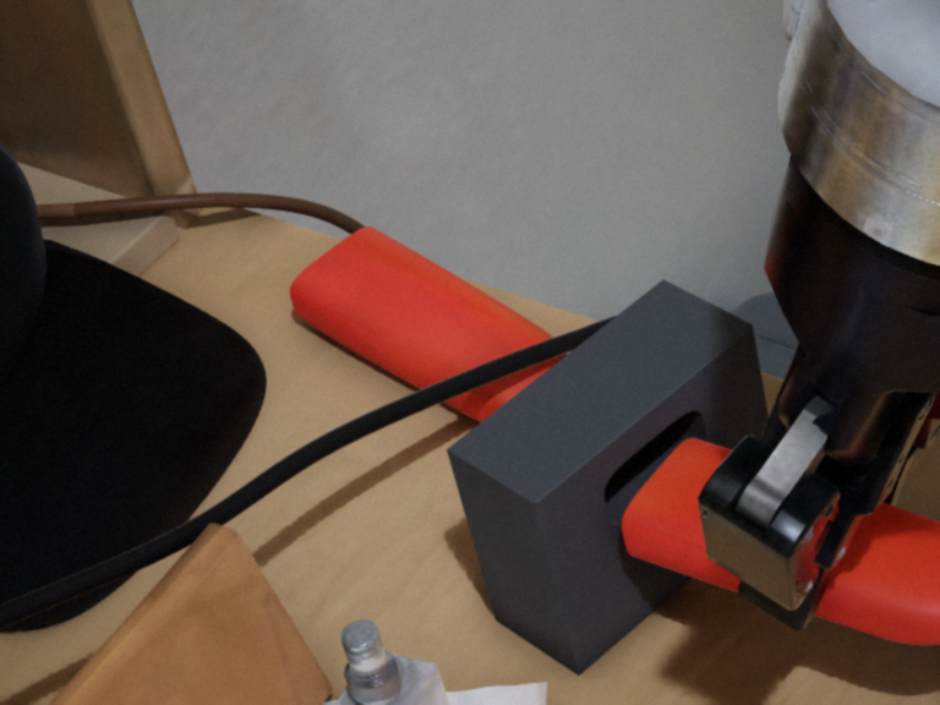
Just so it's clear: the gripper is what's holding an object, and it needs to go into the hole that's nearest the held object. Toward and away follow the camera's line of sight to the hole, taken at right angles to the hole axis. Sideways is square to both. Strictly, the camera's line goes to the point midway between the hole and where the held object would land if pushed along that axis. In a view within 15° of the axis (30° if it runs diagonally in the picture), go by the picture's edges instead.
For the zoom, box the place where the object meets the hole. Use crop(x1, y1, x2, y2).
crop(450, 215, 940, 705)
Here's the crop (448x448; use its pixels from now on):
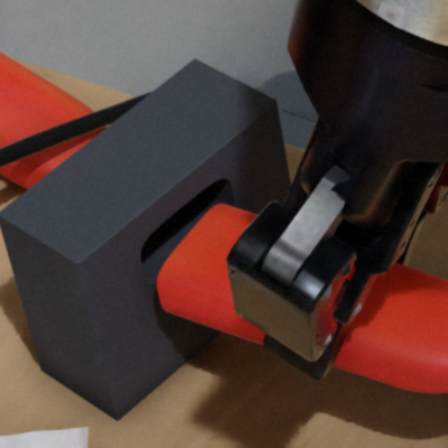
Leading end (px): (192, 256)
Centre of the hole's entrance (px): (188, 230)
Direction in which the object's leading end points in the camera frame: [-0.77, -0.24, 0.59]
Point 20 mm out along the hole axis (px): (232, 256)
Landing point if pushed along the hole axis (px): (182, 250)
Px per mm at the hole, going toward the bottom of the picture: 3.1

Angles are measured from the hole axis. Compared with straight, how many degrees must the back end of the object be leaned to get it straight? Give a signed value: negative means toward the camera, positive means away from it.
-3.3°

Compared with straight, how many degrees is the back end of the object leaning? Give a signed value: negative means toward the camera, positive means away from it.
+3.3°

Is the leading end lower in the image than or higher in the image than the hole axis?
Lower
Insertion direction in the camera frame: [-0.66, -0.38, 0.64]

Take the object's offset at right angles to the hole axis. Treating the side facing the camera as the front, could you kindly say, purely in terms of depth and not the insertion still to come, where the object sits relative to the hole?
Behind it

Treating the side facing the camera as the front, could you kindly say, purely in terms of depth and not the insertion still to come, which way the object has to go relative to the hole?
Toward the front

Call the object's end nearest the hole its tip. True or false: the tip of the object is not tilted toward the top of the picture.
True
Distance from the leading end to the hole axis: 7 mm
